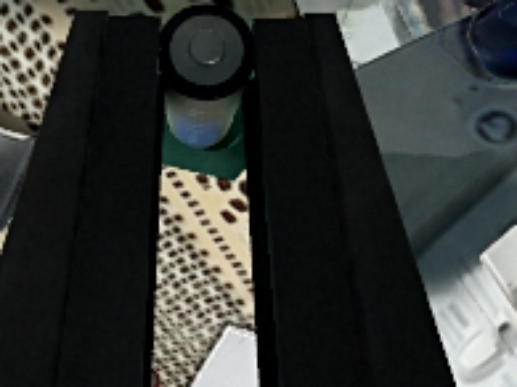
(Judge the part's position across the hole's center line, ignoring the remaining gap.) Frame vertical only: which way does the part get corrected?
Toward the top

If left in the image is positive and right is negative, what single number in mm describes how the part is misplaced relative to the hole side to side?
+2.8 mm

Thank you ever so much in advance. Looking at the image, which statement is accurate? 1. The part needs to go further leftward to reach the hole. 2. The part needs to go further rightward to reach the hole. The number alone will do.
2

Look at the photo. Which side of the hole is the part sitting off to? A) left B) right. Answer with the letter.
A

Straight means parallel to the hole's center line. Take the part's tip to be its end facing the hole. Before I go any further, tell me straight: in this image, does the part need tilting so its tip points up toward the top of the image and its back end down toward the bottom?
Yes

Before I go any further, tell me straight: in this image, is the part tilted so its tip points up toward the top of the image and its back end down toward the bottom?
No

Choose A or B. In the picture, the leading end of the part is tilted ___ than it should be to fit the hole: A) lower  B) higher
A
